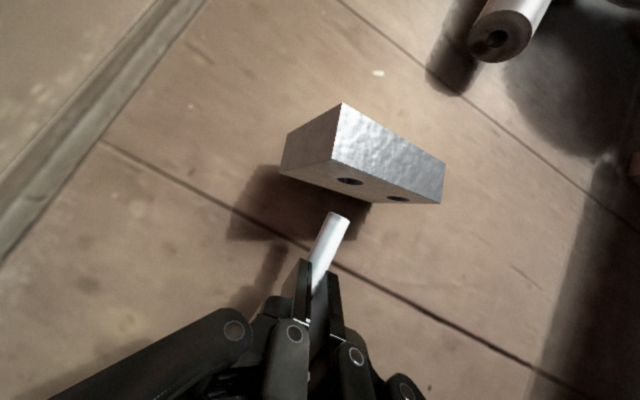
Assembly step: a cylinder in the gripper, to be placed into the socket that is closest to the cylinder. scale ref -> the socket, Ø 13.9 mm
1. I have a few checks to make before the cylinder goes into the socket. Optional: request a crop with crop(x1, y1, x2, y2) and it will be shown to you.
crop(270, 140, 450, 320)
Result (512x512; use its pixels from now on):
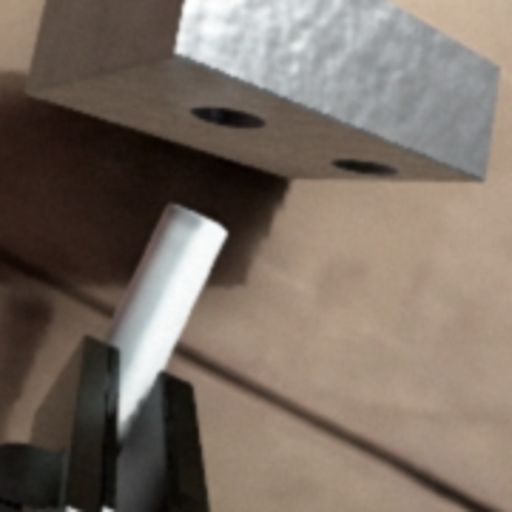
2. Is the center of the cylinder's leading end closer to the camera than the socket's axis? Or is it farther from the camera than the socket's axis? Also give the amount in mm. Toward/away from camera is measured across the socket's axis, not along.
Unclear from this view: probably between 0 mm and 11 mm farther. I'd look again from closer, or from another side.
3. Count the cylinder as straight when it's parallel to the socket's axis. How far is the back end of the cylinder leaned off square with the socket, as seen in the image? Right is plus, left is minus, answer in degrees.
-15°
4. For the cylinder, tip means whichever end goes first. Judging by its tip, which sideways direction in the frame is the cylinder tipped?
Right
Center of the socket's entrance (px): (228, 118)
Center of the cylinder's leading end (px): (198, 217)
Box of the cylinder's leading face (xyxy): [168, 202, 227, 231]
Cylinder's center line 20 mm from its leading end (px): (151, 315)
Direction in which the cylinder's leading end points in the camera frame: [0.44, -0.89, 0.11]
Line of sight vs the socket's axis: 77°
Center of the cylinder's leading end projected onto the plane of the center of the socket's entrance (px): (215, 121)
